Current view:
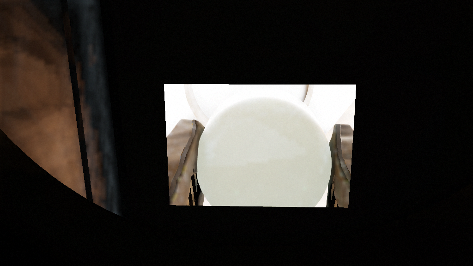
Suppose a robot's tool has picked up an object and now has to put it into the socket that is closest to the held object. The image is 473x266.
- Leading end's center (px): (262, 148)
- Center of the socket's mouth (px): (248, 80)
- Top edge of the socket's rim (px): (248, 13)

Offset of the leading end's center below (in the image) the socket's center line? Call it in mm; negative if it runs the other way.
18.6

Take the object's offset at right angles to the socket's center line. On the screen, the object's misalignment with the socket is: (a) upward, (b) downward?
(b) downward
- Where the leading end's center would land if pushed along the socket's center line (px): (262, 145)

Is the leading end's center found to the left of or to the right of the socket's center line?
Right

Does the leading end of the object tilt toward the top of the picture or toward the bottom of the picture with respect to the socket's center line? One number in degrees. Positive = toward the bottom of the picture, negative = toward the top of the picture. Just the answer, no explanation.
-1
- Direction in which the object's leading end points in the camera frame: [0.04, -0.17, 0.98]
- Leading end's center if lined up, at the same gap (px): (247, 81)

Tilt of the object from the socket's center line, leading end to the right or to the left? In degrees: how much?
1° left

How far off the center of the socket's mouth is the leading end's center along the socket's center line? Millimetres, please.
Unclear when looking along the axis: probably 0 to 13 mm. A side view would help.
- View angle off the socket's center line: 4°
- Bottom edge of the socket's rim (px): (248, 144)

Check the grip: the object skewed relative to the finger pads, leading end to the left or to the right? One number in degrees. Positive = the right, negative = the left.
-1
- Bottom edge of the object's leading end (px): (262, 206)
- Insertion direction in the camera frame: [0.05, -0.16, 0.99]
